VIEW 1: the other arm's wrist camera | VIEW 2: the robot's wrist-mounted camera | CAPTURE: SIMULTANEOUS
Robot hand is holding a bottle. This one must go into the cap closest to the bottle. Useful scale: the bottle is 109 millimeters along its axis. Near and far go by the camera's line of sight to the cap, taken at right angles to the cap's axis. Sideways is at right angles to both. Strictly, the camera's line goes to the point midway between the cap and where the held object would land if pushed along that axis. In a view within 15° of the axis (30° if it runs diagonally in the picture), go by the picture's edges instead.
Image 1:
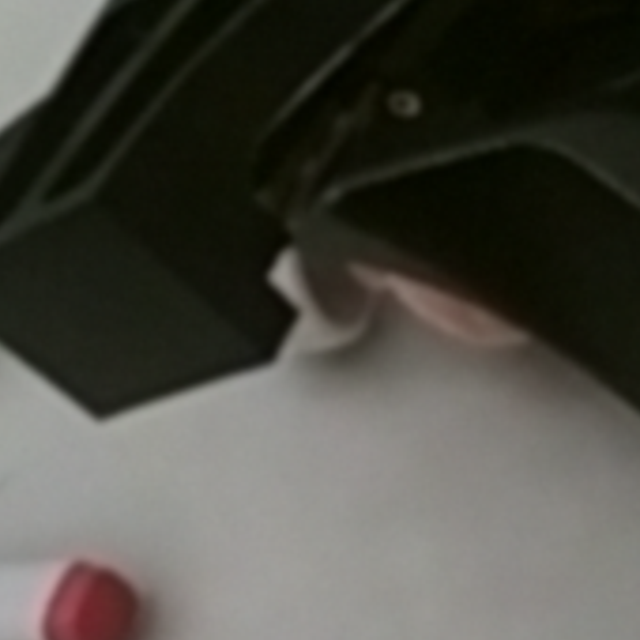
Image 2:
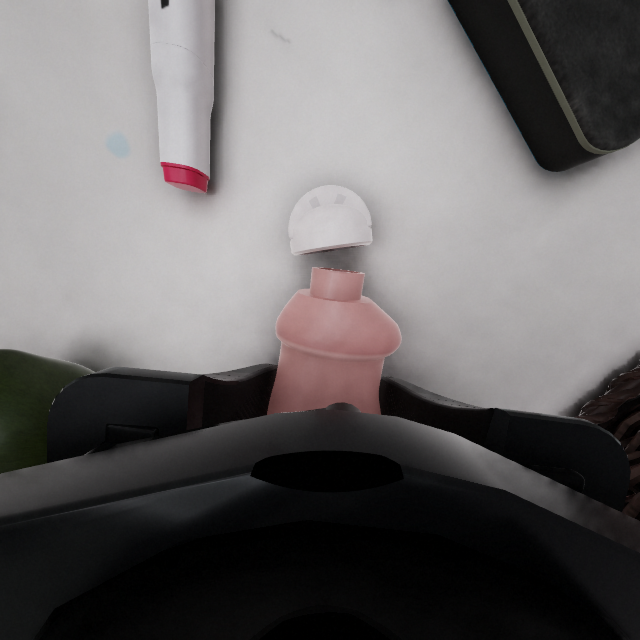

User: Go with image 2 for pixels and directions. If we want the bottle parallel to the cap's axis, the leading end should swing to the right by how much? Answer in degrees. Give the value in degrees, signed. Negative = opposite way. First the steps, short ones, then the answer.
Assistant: Leading end at (338, 270)
50 mm back along its center line: (322, 391)
If it were straight, that would be at (352, 391)
The difference has a component of 29.4 px to the left
At about 2.38 px/mm, that's 29.4 / 2.38 = 12.4 mm
Its back end leans asin(12.4 / 50) = 14° that way, so its leading end points to the right
=> -14
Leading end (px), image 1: (379, 225)
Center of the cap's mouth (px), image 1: (335, 252)
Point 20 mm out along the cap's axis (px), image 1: (466, 217)
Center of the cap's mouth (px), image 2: (331, 250)
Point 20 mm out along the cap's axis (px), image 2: (338, 304)
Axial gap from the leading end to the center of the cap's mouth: 7.2 mm
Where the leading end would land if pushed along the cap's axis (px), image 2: (336, 249)
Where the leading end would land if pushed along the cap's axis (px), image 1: (333, 238)
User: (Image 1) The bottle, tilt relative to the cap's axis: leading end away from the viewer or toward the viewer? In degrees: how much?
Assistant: 12 deg away
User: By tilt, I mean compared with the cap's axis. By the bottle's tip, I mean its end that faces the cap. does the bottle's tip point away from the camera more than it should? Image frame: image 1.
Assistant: yes
